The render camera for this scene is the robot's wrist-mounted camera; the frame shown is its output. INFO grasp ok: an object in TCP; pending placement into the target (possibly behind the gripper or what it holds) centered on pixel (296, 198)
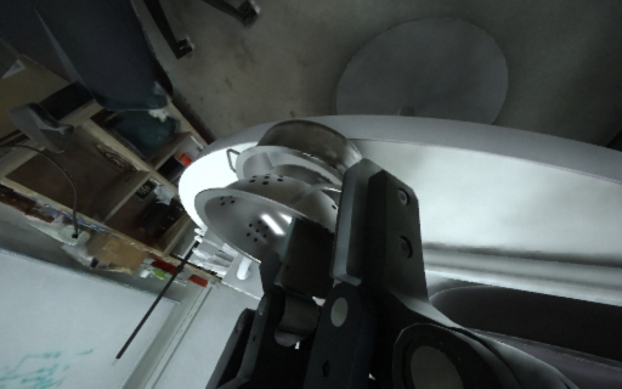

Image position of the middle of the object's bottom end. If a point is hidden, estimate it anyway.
(305,196)

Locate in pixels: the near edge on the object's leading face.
(317,171)

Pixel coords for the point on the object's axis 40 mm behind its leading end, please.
(278,250)

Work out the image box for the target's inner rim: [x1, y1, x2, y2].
[241, 152, 357, 230]

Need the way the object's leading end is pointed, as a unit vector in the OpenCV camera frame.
[0.35, -0.75, 0.56]

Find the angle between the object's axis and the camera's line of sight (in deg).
57°

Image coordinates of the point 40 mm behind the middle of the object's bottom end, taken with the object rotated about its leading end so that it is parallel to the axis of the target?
(279,252)

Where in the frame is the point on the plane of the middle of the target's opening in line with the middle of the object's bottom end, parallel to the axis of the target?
(307,190)

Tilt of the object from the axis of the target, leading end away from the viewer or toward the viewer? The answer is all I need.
Away

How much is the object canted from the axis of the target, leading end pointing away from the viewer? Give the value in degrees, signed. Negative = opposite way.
3

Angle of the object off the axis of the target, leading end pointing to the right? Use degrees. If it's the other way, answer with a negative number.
1

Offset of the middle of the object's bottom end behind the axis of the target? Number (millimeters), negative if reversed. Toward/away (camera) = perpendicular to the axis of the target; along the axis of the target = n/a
-16.6

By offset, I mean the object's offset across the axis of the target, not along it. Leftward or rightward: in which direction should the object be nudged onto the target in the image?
Leftward

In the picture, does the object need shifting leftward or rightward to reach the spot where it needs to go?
It needs shifting leftward.
